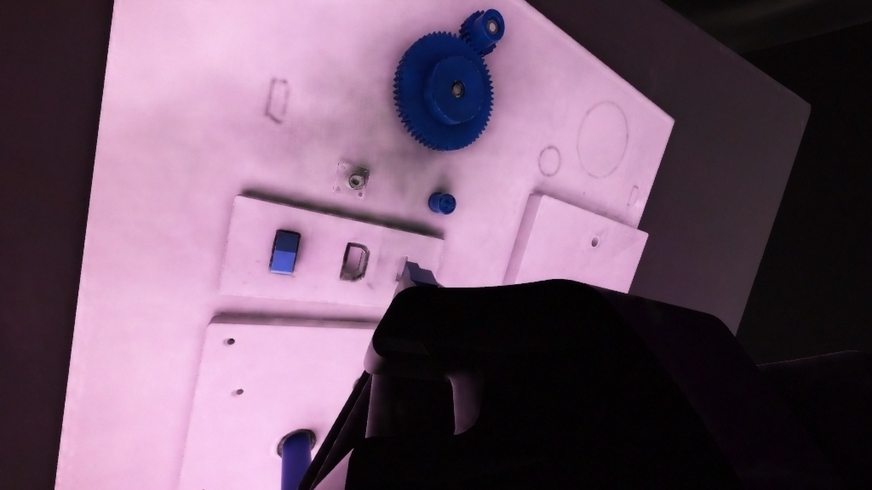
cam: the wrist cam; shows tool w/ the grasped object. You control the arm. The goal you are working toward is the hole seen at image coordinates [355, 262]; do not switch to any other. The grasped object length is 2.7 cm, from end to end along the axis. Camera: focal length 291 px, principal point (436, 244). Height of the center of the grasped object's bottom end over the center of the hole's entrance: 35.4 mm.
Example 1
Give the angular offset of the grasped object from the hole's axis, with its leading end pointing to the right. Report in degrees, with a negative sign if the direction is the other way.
14
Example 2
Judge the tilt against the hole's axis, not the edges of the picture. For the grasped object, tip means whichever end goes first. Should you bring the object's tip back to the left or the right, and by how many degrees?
The left, 14°
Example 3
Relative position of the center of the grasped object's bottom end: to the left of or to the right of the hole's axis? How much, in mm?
right, 20.2 mm
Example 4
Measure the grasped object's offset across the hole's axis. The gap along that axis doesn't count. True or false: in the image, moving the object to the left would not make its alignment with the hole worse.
True
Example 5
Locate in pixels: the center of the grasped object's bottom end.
(410, 278)
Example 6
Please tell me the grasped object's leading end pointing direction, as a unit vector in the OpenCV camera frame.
[-0.21, -0.31, 0.93]
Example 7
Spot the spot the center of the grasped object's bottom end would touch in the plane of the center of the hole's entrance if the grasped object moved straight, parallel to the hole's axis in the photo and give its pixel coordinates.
(389, 259)
